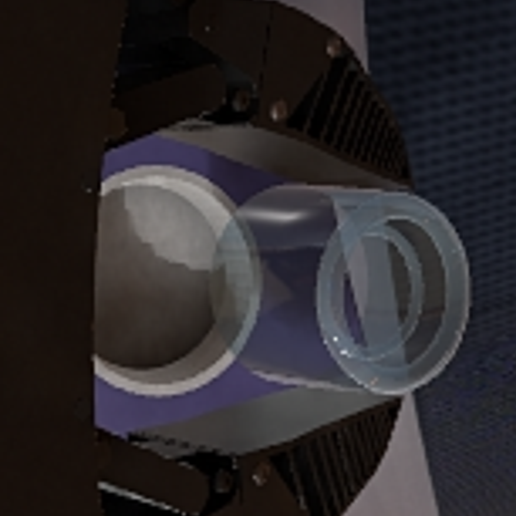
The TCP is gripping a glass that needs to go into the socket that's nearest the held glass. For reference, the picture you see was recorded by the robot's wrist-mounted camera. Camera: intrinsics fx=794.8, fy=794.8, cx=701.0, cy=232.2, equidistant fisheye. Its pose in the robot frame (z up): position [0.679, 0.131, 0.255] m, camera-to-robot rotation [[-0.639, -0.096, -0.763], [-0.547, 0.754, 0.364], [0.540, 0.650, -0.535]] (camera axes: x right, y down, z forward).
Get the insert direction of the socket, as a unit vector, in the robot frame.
[0.00, 0.66, -0.75]

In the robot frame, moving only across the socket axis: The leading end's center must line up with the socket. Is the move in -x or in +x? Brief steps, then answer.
Move down in the image ≈ 4.6 mm, along [0.08, 0.75, 0.66]
Move away from the camera ≈ -33.4 mm, along [-1.00, 0.06, 0.05]
x: 4.6 × 0.08 + -33.4 × -1.0 = 33.8 mm
Answer: +x

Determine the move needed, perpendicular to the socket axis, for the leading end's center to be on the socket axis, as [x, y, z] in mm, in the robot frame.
[33.7, 1.5, 1.3]

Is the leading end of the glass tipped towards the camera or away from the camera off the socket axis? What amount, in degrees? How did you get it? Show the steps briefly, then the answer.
Leading end at (294, 284)
30 mm back along its center line: (366, 291)
If it were straight, that would be at (341, 289)
The difference has a component of 27.1 px away from the camera
At about 3.95 px/mm, that's 27.1 / 3.95 = 6.9 mm
Its back end leans asin(6.9 / 30) = 13° that way, so its leading end points towards the camera
Answer: 13° towards

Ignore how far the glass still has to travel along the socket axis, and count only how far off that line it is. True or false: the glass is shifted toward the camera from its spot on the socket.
False

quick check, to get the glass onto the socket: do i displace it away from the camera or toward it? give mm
toward the camera, 33.4 mm

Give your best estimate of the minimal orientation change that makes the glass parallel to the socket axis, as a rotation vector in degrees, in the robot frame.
[0, 10, 9]
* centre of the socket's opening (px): (159, 281)
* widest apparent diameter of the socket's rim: 208 px
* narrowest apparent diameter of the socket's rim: 188 px
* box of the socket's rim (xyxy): [63, 176, 251, 384]
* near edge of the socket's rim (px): (63, 264)
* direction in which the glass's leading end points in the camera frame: [-0.89, -0.01, 0.45]
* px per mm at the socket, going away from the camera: 3.7

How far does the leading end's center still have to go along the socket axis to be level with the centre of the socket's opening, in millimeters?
Unclear from nearly end-on: probably 0 to 14 mm. A look from the side would settle it.
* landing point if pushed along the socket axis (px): (280, 282)
